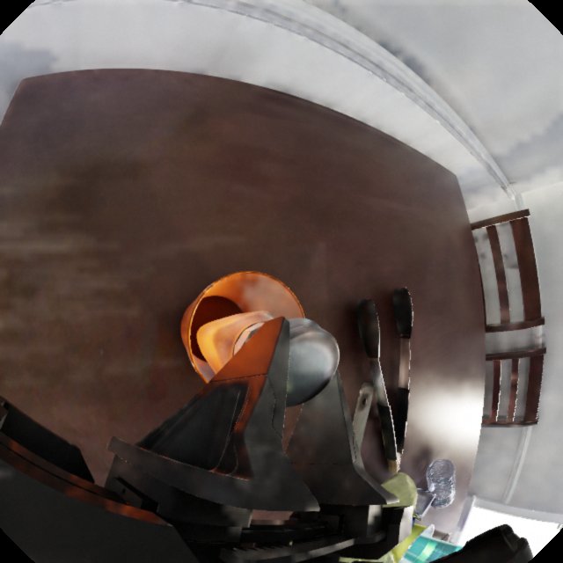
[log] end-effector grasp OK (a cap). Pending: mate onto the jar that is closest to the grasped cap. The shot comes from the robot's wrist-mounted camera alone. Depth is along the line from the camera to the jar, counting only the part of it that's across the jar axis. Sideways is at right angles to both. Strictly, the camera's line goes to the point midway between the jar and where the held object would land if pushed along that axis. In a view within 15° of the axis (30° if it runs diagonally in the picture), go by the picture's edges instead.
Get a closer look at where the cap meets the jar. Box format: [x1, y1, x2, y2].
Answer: [210, 290, 340, 420]
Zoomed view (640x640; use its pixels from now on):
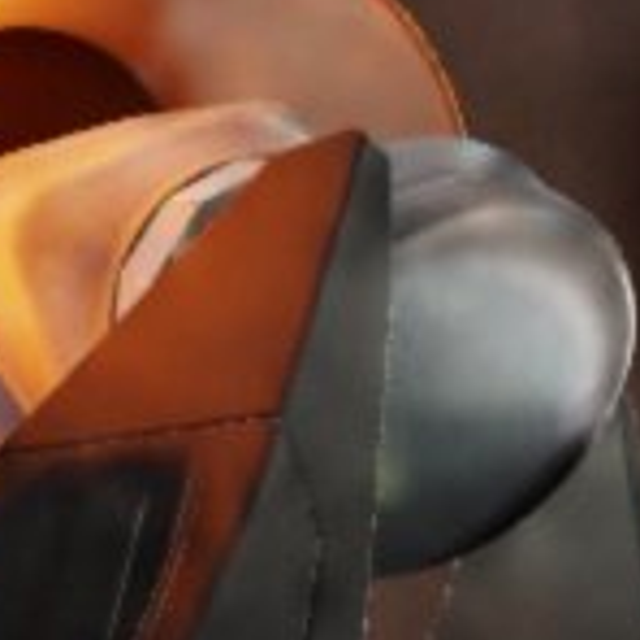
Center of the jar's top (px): x=306, y=333
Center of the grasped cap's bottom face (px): x=388, y=334
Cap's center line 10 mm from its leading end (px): x=440, y=388
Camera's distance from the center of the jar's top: 13.2 cm
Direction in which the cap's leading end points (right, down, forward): [-0.45, -0.26, 0.85]
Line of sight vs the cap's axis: 43.4 deg
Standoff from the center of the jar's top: 10.4 mm
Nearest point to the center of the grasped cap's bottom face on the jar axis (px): x=357, y=347
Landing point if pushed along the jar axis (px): x=335, y=321
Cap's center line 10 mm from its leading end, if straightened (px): x=446, y=348
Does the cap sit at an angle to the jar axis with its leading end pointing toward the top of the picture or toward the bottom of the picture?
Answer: Up
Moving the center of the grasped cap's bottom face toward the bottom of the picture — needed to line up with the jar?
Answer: Yes
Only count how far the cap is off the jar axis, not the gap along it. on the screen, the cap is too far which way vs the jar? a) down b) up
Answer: b
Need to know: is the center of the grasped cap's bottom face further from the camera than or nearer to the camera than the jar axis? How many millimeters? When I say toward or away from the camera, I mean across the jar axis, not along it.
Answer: 3.1 mm further
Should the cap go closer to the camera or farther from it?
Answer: Closer
